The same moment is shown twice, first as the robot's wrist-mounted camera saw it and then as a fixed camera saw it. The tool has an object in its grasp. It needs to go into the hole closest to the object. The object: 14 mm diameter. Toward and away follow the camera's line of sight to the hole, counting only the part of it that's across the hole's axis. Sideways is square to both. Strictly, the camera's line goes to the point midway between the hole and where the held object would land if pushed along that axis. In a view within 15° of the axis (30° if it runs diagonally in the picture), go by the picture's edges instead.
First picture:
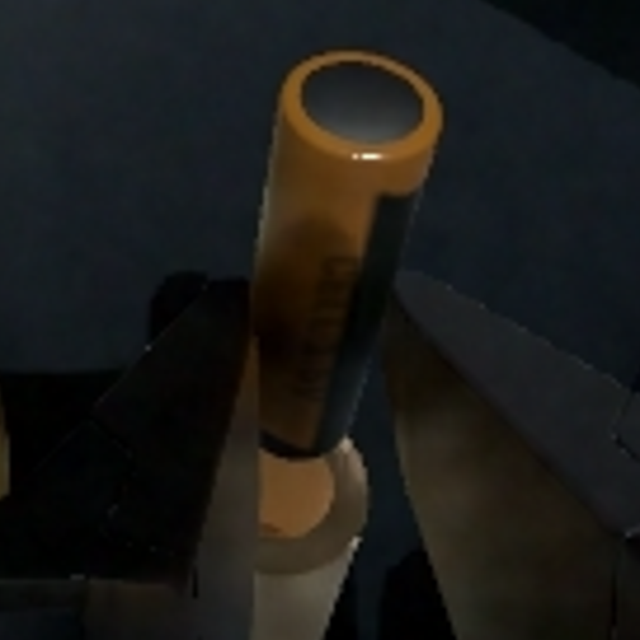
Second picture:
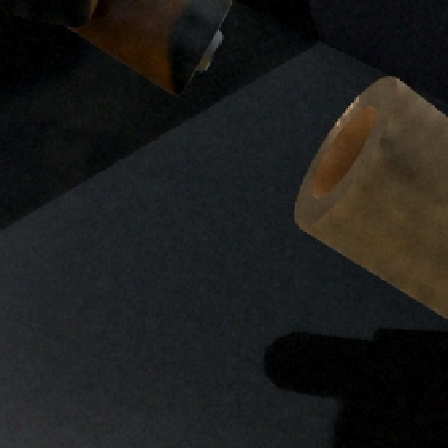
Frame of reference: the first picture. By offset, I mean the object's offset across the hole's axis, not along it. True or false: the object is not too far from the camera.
True
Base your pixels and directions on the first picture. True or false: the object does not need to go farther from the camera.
False
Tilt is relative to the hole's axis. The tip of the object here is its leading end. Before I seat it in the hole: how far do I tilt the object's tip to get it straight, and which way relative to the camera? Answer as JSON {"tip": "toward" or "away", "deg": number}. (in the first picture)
{"tip": "away", "deg": 2}
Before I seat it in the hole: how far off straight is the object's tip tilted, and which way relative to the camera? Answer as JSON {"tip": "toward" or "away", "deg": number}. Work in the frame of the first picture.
{"tip": "toward", "deg": 2}
